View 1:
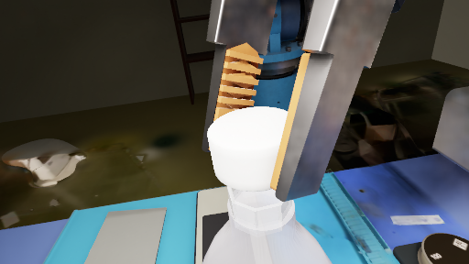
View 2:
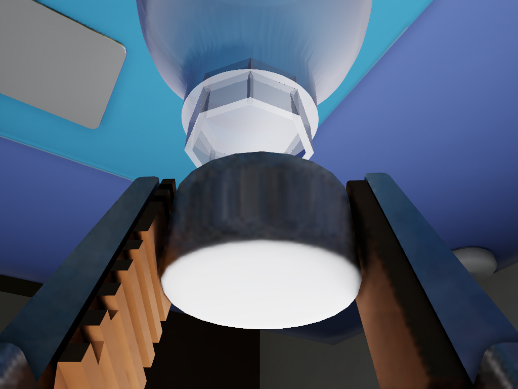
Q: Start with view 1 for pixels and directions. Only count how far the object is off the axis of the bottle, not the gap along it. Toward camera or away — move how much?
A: 3 mm away from the camera.
